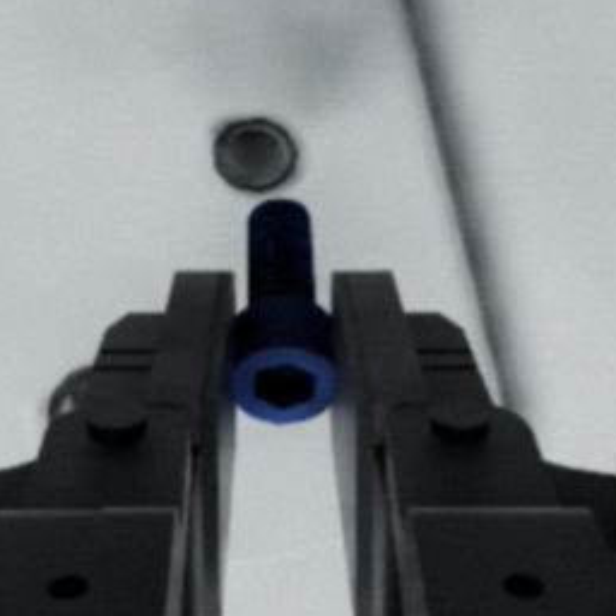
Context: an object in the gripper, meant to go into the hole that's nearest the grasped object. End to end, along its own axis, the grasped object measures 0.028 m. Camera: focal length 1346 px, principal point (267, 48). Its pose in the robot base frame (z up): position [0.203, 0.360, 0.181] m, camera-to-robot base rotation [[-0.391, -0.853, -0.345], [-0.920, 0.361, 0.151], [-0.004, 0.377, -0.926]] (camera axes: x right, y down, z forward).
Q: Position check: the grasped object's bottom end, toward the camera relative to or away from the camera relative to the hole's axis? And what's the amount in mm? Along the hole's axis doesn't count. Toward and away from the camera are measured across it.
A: Away, 1.6 mm

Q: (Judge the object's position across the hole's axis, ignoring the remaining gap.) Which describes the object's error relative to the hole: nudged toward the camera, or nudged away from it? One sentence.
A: It's nudged away from the camera.

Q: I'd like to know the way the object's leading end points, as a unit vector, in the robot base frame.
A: [0.19, -0.06, -0.98]

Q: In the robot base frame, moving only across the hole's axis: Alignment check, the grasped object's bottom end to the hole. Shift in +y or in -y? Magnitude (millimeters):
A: +y, 2.4 mm

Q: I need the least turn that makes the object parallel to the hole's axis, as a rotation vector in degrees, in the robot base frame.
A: [4, 11, 0]

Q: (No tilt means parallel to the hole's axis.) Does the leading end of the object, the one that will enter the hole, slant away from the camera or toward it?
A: toward

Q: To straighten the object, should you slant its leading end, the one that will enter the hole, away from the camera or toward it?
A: away

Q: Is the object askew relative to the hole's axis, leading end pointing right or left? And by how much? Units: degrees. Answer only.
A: Left, 1.2 degrees
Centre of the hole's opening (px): (254, 155)
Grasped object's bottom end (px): (279, 219)
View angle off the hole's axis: 26.7 degrees
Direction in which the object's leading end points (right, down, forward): [-0.02, -0.56, 0.83]
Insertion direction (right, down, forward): [0.00, -0.38, 0.93]
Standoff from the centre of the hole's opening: 14.9 mm
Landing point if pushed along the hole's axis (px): (278, 166)
